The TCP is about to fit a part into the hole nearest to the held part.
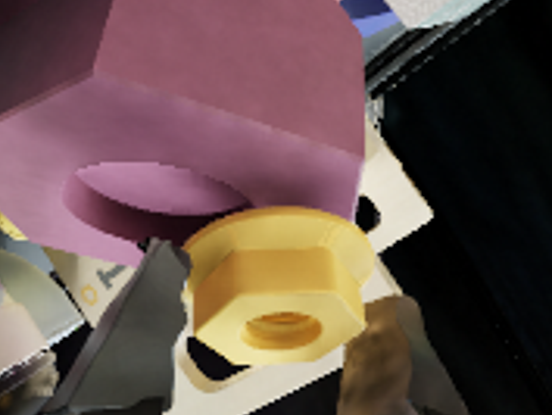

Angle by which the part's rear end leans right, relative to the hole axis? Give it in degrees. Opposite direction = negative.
+5
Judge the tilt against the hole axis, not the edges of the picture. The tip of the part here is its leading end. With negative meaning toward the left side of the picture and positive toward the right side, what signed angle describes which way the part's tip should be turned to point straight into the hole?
+5°
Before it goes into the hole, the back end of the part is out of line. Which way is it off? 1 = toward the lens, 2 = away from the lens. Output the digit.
1
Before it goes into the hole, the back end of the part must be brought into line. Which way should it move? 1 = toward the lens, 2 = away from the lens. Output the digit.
2
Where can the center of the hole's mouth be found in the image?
(158, 211)
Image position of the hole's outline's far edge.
(162, 247)
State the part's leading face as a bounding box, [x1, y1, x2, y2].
[176, 204, 372, 315]
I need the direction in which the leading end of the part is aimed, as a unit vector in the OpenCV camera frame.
[-0.08, -0.74, 0.67]
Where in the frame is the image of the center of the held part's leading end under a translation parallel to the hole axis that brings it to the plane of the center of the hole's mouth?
(277, 221)
